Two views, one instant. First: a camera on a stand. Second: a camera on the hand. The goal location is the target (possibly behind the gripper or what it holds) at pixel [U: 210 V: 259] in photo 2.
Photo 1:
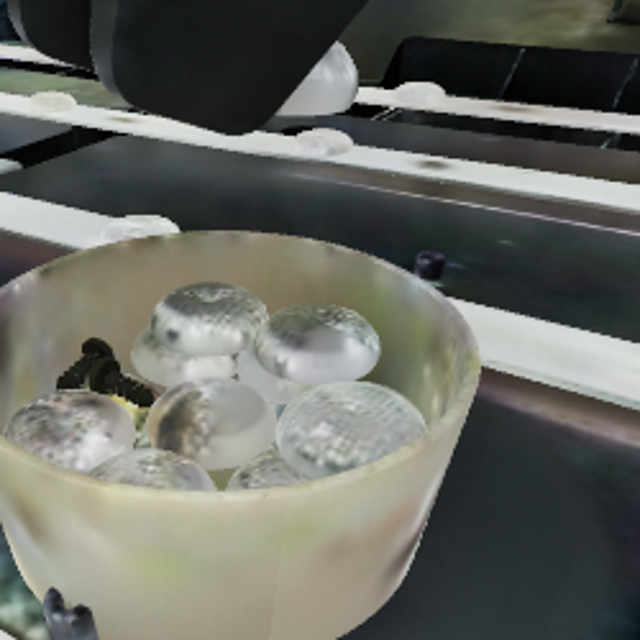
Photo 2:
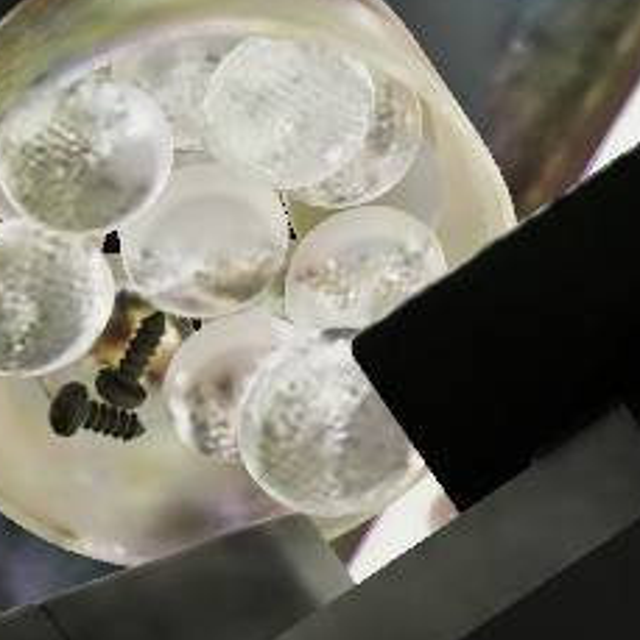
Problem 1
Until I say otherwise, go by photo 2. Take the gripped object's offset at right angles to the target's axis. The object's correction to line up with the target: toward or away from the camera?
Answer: Away
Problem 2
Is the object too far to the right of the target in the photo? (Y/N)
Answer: Y
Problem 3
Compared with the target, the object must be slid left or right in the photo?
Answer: Left
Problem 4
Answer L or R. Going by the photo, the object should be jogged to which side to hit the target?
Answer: L
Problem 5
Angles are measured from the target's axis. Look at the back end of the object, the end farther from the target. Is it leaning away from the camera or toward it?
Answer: Toward it
